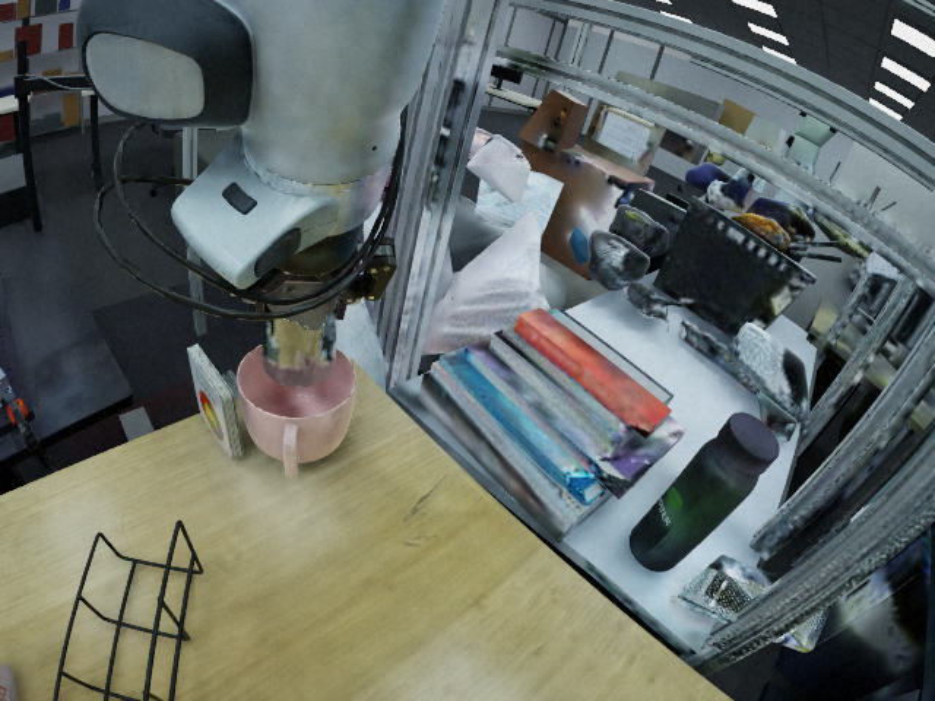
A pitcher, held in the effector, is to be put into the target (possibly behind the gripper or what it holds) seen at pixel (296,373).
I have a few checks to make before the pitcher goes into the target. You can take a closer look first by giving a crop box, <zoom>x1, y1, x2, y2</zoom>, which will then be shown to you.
<zoom>170, 210, 390, 430</zoom>
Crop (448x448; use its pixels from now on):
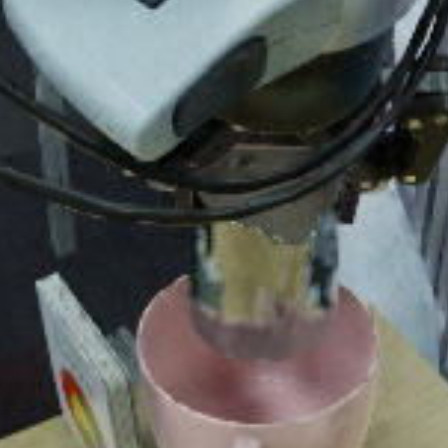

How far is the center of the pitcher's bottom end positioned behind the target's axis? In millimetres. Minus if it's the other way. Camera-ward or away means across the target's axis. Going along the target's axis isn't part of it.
9

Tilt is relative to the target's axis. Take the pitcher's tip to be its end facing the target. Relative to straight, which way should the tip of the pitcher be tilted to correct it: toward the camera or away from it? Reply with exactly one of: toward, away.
toward

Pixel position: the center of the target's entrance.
(258, 334)

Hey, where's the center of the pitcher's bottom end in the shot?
(261, 302)

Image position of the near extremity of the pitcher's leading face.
(262, 363)

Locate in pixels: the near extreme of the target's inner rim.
(259, 424)

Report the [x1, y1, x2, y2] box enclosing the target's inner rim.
[140, 260, 376, 423]

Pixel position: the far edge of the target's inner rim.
(258, 259)

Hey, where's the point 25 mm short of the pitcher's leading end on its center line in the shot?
(262, 268)

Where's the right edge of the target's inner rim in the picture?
(376, 334)

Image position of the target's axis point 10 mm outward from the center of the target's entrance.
(258, 319)

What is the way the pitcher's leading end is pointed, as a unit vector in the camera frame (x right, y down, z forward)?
[-0.28, 0.68, 0.68]

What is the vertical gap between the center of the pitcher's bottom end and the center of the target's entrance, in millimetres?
13 mm

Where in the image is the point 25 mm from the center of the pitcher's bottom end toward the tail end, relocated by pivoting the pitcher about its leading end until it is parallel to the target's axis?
(262, 263)

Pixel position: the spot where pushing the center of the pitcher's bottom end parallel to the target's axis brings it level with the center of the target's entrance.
(261, 322)
